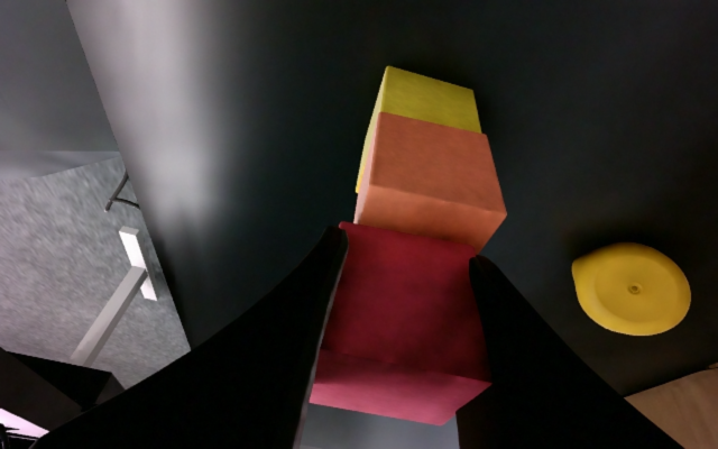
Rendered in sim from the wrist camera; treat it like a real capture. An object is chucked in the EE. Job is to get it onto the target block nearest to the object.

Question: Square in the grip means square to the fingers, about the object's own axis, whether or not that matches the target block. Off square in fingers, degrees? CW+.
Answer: -2°
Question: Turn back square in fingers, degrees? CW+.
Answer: +2°
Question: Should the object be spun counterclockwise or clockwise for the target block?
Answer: Clockwise
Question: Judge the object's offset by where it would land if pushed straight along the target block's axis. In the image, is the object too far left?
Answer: Yes
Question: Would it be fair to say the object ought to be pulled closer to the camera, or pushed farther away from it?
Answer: pulled
